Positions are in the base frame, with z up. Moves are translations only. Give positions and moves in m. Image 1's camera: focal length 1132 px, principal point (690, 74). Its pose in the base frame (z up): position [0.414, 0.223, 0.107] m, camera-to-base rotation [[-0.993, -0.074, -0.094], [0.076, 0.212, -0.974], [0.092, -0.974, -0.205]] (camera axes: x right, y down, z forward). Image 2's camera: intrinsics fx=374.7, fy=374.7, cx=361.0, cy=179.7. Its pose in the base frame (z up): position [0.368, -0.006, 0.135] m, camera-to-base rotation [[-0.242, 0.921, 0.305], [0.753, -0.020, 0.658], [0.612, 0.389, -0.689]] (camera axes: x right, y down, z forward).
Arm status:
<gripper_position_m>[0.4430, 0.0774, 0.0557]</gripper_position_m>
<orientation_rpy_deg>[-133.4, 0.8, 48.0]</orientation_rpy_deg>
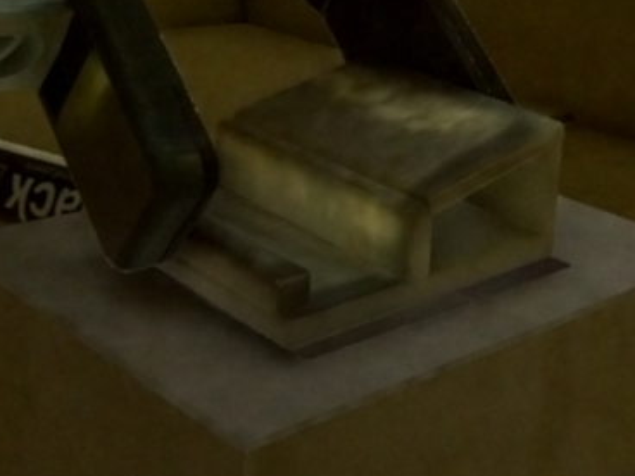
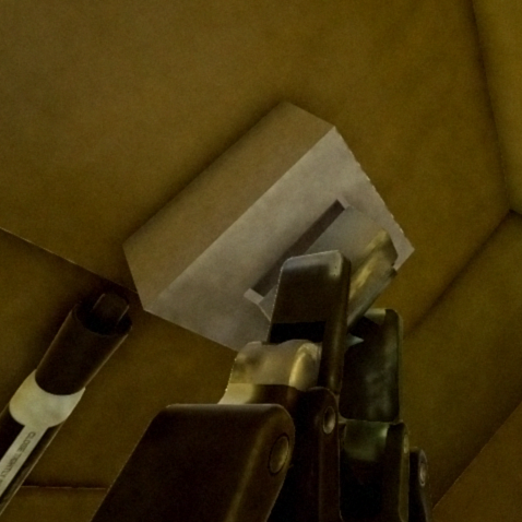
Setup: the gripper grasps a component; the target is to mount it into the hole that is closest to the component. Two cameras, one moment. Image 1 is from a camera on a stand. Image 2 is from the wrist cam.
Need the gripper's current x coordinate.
0.4430
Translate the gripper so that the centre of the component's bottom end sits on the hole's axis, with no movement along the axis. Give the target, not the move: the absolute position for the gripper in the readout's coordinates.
[0.4413, 0.0753, 0.0557]
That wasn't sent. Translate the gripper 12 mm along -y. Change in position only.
[0.0000, -0.0120, 0.0000]
